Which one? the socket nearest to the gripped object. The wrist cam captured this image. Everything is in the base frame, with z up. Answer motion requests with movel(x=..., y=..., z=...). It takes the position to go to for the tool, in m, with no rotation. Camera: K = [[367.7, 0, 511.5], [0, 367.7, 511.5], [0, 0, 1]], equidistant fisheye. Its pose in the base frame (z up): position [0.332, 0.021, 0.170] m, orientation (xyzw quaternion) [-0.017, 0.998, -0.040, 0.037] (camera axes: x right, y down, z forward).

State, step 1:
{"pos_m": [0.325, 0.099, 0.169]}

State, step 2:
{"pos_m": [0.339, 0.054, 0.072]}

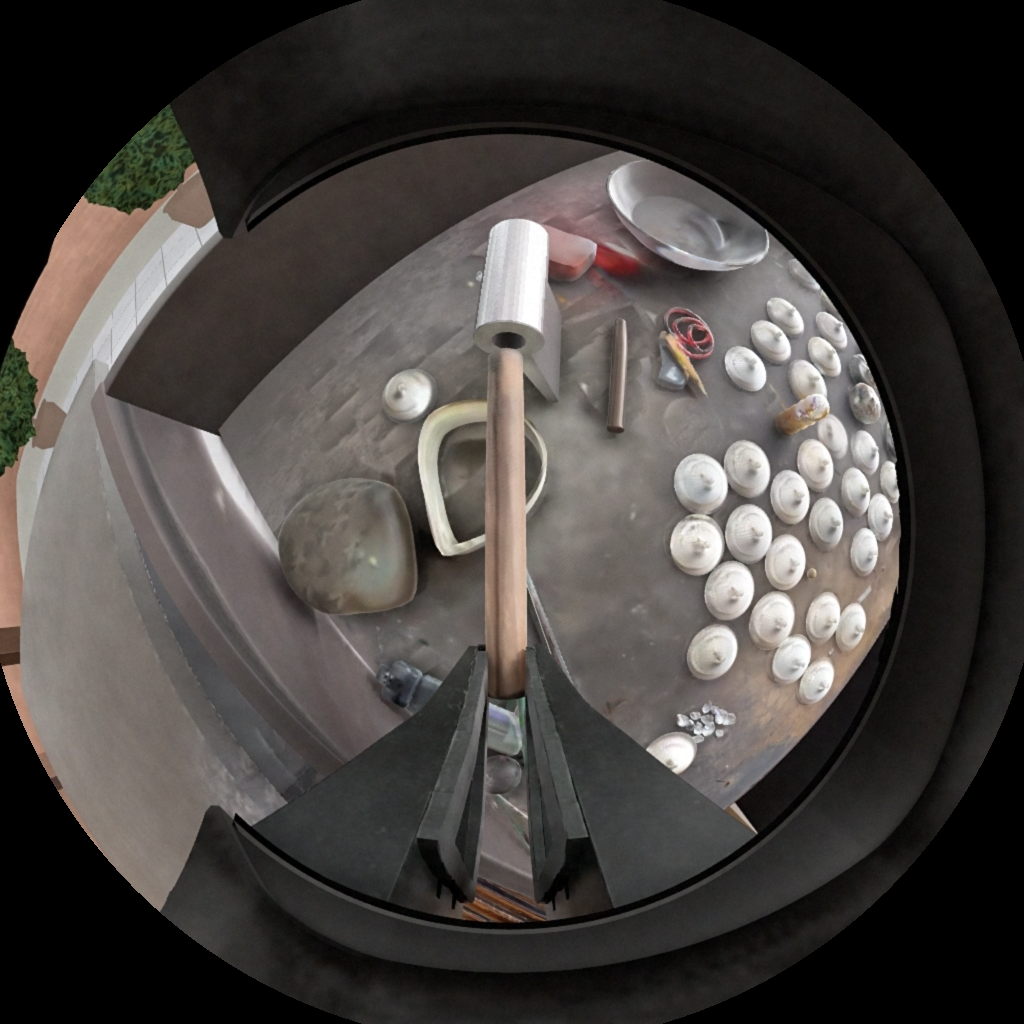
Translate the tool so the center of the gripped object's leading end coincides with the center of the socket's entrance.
movel(x=0.339, y=0.044, z=0.066)
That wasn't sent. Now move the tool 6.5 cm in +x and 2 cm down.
movel(x=0.404, y=0.054, z=0.052)
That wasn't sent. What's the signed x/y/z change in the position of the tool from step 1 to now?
[0.014, -0.045, -0.097]
